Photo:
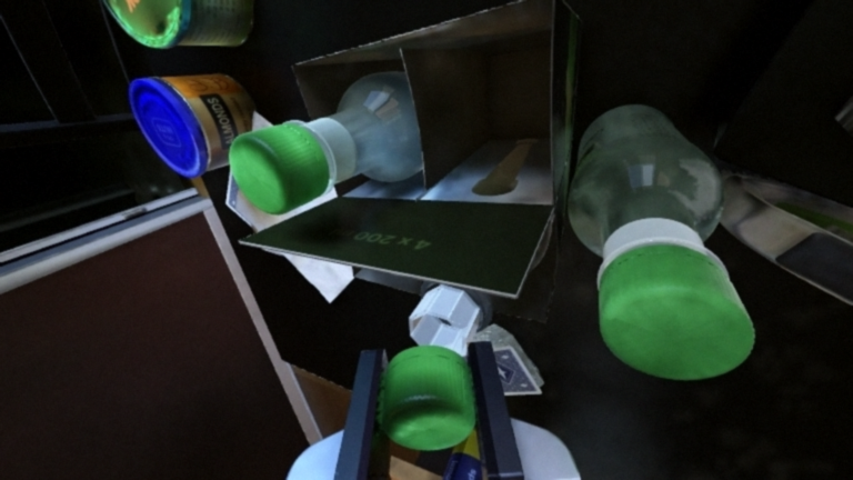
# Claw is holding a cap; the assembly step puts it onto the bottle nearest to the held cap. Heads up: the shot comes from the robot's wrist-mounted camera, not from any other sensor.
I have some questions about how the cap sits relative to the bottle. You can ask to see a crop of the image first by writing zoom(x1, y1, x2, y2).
zoom(350, 270, 550, 470)
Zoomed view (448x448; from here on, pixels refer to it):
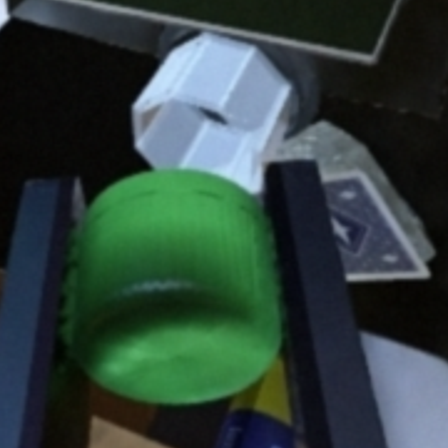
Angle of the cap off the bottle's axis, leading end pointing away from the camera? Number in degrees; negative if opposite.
9
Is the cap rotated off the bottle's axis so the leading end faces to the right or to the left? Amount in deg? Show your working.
Leading end at [174, 230]
10 mm back along its center line: [176, 299]
If it were straight, that would be at [141, 292]
The difference has a component of 33.5 px to the right
At about 8.04 px/mm, that's 33.5 / 8.04 = 4.2 mm
Its rear end leans asin(4.2 / 10) = 25° that way, so its leading end points to the left
=> 25° left
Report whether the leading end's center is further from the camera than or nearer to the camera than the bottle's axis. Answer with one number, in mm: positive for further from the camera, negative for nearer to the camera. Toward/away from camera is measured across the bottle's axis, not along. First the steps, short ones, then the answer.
Leading end at [174, 230], bottle at [194, 148]
Gap along the axis ≈ 5.8 mm
Pushed straight on, it lands at [191, 198]
Its miss has a component of 43.9 px further from the camera
Scale that way ≈ 4.28 px/mm
Offset = 43.9 / 4.28 = 10.3 mm
=> 10.3
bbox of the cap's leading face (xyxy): [82, 167, 266, 285]
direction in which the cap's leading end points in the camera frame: [-0.01, -0.51, 0.86]
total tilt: 26°
